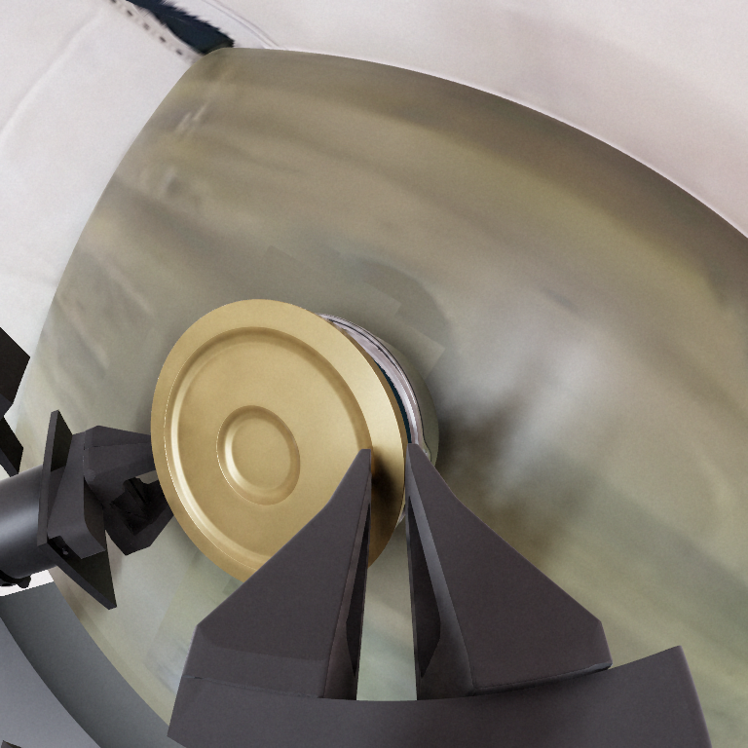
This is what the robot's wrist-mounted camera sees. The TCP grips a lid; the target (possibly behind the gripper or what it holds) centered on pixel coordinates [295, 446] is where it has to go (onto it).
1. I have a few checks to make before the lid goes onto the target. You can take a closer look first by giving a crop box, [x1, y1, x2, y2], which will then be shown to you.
[80, 240, 490, 650]
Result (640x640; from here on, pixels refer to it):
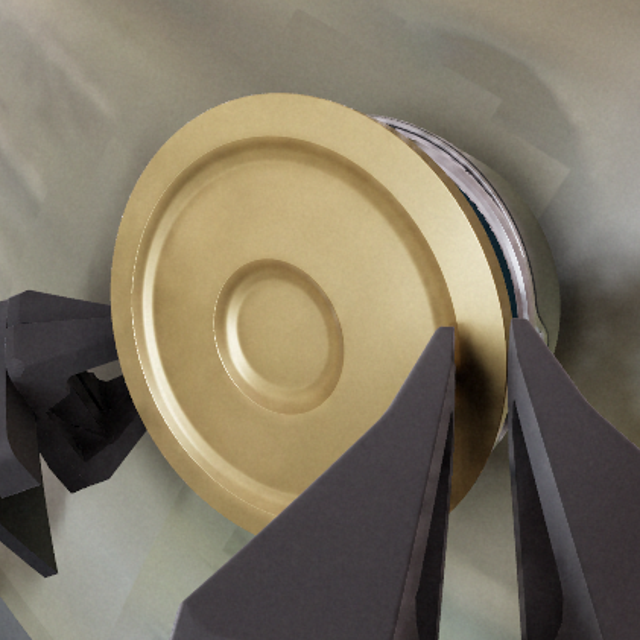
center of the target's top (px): [335, 323]
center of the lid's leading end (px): [288, 333]
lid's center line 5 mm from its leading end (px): [276, 337]
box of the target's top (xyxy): [189, 128, 533, 507]
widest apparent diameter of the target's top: 383 px
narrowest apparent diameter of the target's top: 338 px
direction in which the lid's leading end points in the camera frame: [0.31, -0.04, 0.95]
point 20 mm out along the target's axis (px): [296, 330]
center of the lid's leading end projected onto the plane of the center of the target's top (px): [331, 324]
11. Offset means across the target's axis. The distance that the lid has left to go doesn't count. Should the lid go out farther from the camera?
No
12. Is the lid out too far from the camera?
Yes
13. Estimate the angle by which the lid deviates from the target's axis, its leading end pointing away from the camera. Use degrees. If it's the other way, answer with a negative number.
-3
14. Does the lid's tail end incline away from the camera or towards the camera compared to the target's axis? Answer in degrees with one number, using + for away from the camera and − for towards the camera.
3
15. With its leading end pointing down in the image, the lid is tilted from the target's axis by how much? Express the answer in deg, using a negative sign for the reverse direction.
-6
